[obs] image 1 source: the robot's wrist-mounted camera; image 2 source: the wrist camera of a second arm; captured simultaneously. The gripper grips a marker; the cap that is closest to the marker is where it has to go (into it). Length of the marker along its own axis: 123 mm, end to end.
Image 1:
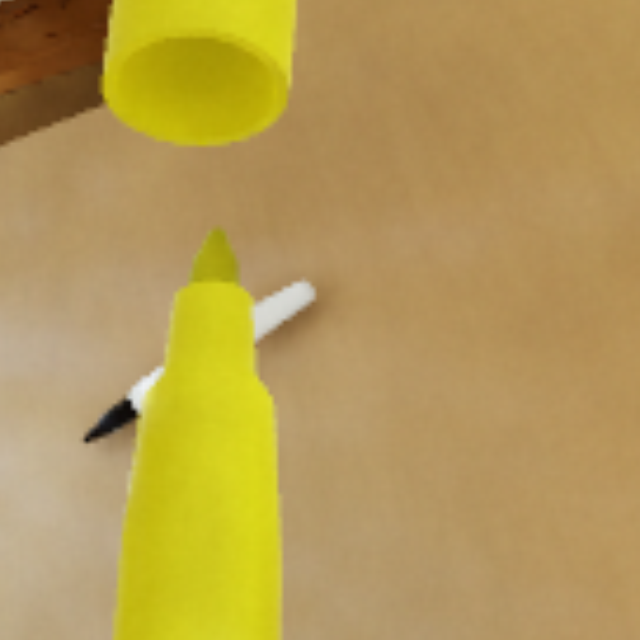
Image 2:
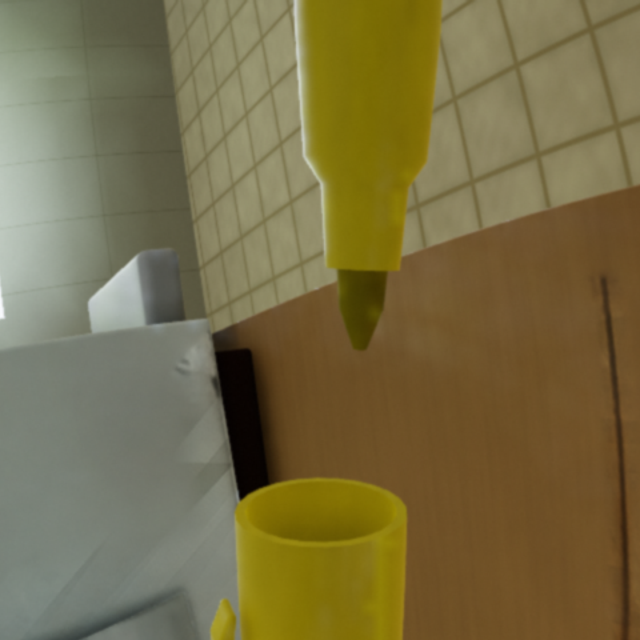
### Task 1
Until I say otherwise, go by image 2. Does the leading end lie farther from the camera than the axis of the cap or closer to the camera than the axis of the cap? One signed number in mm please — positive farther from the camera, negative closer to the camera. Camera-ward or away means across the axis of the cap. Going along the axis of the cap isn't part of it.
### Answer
1.6

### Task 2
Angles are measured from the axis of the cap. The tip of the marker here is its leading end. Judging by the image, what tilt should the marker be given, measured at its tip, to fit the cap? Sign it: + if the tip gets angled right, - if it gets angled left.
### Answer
2°

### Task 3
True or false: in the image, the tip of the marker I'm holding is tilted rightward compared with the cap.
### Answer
False

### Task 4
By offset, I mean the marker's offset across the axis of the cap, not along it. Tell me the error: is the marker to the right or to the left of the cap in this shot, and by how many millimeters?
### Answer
To the right, 2.9 millimeters

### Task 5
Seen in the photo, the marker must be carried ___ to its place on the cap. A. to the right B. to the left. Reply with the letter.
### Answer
B

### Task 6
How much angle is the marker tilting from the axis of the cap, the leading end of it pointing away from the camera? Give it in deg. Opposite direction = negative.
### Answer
0

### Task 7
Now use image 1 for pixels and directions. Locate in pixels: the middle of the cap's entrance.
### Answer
[195, 89]

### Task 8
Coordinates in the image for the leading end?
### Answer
[217, 231]

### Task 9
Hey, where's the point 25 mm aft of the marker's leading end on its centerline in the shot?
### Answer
[200, 561]

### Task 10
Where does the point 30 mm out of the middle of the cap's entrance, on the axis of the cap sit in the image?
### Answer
[163, 437]

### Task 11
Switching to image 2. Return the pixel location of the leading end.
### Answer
[359, 349]

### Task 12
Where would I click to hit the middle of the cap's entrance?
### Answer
[320, 508]

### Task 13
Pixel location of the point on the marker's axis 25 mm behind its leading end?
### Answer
[368, 12]

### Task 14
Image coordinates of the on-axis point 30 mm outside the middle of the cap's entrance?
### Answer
[316, 101]

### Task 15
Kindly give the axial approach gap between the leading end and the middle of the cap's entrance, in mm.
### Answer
12.1 mm

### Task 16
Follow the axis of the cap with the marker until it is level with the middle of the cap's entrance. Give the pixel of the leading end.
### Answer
[357, 500]

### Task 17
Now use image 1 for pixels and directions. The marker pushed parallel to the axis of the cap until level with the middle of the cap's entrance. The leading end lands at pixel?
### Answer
[226, 112]
